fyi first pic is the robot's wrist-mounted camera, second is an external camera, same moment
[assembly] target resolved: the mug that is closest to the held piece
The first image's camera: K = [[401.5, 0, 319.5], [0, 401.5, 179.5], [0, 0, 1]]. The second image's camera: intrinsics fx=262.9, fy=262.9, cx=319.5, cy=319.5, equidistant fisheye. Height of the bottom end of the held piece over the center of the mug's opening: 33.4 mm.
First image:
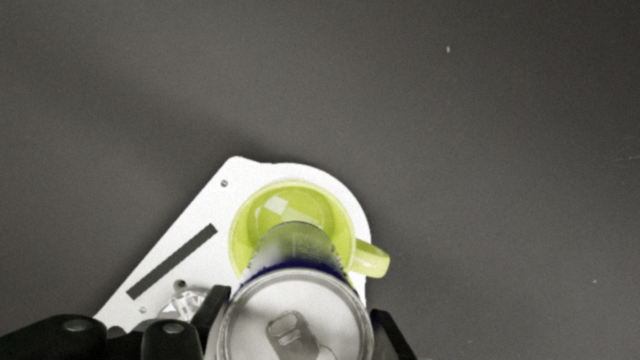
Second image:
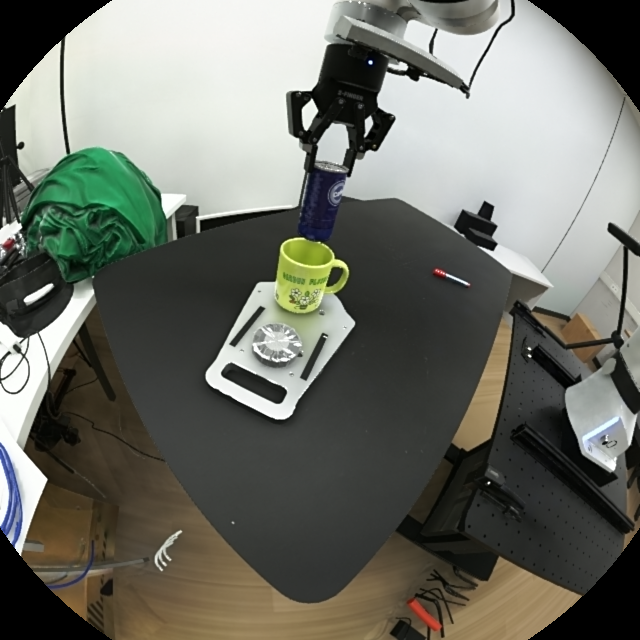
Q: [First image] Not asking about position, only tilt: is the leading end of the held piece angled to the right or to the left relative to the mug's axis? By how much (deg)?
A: 1 deg right

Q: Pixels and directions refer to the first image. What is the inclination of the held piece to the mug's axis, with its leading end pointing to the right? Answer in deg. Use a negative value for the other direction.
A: 1

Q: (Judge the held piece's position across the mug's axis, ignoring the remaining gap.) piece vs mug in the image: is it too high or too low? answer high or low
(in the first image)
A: low
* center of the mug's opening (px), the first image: (292, 244)
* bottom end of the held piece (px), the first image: (295, 263)
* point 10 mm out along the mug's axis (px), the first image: (293, 248)
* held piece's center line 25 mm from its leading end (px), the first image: (295, 275)
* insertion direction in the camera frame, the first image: [-0.09, -0.05, 1.00]
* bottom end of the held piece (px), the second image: (314, 233)
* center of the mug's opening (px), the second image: (307, 251)
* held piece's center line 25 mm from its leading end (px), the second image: (317, 218)
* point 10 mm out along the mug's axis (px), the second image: (309, 245)
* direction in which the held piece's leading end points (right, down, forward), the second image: [-0.20, 0.68, 0.70]
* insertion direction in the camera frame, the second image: [-0.22, 0.69, 0.69]
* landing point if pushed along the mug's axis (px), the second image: (309, 252)
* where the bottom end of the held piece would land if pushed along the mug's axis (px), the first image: (293, 250)

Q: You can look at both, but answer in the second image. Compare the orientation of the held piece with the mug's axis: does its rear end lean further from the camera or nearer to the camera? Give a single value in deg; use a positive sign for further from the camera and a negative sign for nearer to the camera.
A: -1

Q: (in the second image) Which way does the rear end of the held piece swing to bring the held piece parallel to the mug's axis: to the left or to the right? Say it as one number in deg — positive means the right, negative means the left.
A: 1
